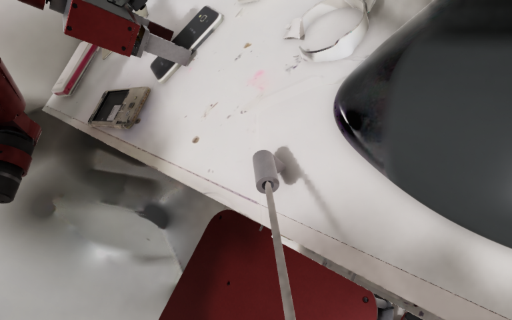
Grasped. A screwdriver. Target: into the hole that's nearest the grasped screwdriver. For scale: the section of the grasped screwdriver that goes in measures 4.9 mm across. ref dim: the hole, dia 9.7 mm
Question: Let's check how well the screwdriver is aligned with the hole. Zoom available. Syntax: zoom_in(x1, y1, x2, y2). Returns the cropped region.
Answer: zoom_in(220, 140, 320, 240)
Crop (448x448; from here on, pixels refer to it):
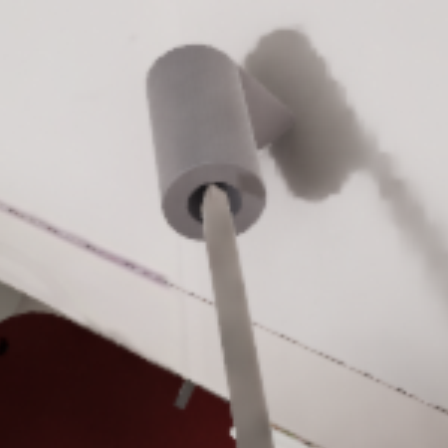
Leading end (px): (211, 185)
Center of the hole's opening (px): (214, 203)
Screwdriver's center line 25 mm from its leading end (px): (228, 289)
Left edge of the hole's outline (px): (186, 208)
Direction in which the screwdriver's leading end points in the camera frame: [-0.07, -0.56, 0.83]
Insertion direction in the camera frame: [-0.09, -0.59, 0.80]
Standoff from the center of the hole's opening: 5.8 mm
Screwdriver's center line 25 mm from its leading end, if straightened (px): (231, 293)
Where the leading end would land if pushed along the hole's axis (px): (207, 163)
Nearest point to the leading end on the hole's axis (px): (218, 225)
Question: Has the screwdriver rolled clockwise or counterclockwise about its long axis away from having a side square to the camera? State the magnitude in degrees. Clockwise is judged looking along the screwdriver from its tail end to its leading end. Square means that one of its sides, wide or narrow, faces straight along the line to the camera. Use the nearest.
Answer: Unclear from this view: somewhere between 42.0 degrees clockwise and 9.0 degrees clockwise. A closer look or another angle would help.
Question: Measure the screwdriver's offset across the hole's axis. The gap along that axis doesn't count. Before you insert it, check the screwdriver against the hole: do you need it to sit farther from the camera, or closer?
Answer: Farther
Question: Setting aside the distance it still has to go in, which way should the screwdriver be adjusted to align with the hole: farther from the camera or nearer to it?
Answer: Farther
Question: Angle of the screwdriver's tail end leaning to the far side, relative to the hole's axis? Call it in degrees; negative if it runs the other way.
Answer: -2.4
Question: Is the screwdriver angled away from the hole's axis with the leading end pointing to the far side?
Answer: Yes
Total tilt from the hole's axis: 2.5 degrees
